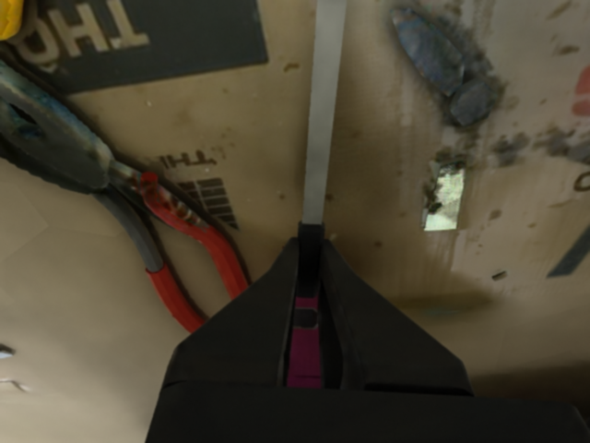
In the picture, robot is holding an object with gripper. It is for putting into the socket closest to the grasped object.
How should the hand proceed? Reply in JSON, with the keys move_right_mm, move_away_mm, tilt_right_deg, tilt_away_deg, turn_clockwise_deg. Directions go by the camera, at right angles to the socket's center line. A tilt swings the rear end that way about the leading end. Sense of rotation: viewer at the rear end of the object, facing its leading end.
{"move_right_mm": -0.2, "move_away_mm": 2.2, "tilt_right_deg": -1, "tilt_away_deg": 0, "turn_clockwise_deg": 0}
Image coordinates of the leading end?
(305, 294)
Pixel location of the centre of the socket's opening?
(303, 317)
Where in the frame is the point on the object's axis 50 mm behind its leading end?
(314, 194)
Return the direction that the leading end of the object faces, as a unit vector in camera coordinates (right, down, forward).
[-0.04, 0.76, 0.65]
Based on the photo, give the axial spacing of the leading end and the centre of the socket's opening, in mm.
19 mm
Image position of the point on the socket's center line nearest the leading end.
(305, 289)
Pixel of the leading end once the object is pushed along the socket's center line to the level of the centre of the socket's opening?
(303, 322)
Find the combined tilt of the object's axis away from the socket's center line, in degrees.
1°
